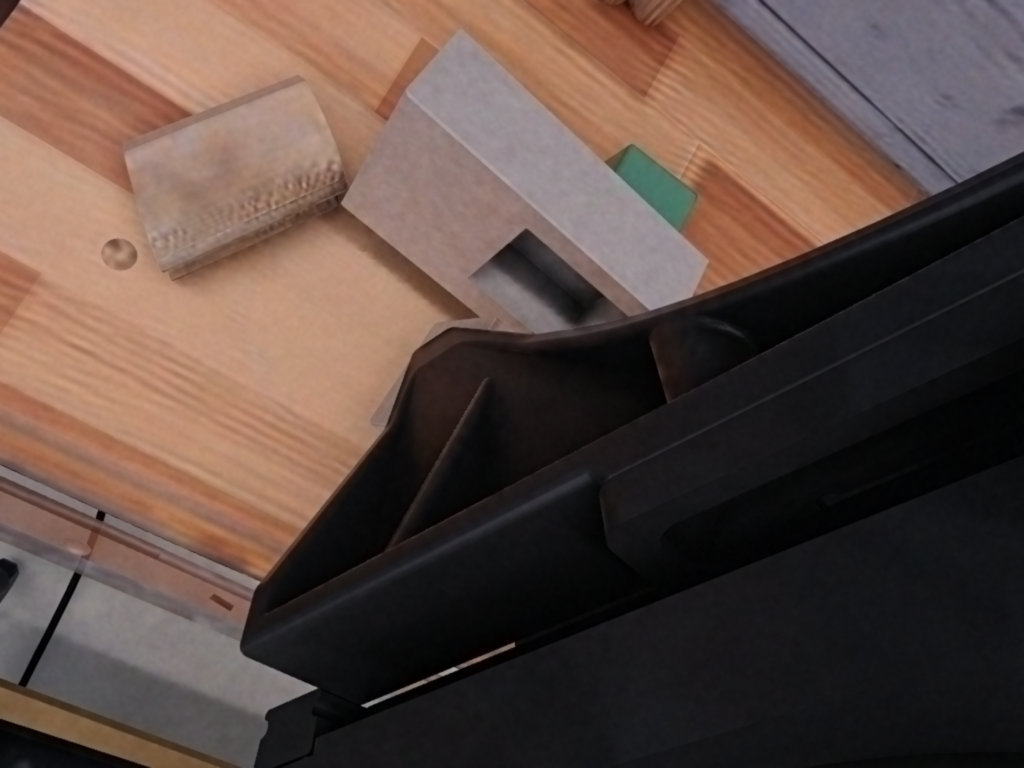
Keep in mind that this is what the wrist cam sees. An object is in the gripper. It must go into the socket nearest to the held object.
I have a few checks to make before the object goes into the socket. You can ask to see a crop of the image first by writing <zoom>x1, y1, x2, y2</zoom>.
<zoom>400, 140, 720, 460</zoom>
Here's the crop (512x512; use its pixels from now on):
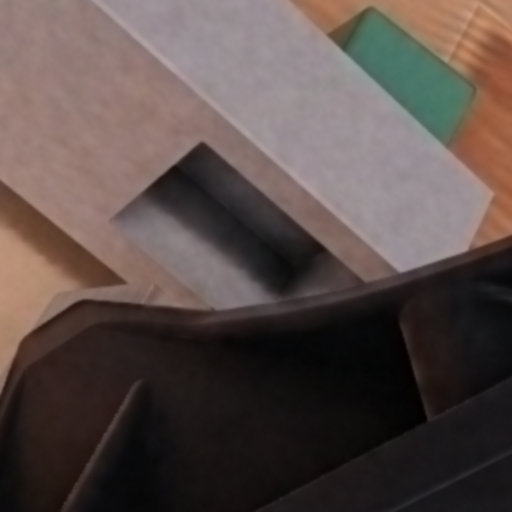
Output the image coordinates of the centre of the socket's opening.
[230, 251]
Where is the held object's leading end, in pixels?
[175, 348]
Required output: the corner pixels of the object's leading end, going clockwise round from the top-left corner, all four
[56, 290], [157, 278], [302, 410], [189, 402]
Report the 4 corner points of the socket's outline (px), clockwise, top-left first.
[107, 221], [202, 140], [368, 285], [253, 341]
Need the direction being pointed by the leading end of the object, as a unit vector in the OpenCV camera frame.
[0.50, -0.82, 0.29]
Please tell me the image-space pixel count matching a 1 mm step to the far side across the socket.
3.6
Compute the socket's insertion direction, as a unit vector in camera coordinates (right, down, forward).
[0.46, -0.77, 0.44]
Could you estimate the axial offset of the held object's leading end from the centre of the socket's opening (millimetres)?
20.8
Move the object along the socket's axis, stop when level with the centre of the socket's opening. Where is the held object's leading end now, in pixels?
[236, 246]
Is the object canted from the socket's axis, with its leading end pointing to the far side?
No
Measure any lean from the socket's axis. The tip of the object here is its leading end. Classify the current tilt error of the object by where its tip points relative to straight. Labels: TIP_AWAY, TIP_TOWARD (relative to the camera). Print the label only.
TIP_TOWARD
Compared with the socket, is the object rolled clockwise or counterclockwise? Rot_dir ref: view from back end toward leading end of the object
Clockwise
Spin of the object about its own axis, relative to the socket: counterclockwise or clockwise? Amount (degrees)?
12 degrees clockwise
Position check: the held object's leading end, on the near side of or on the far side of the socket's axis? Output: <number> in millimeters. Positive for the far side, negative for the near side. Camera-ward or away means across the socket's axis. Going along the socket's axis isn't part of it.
-2.0
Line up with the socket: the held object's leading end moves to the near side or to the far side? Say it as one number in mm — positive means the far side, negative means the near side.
2.0
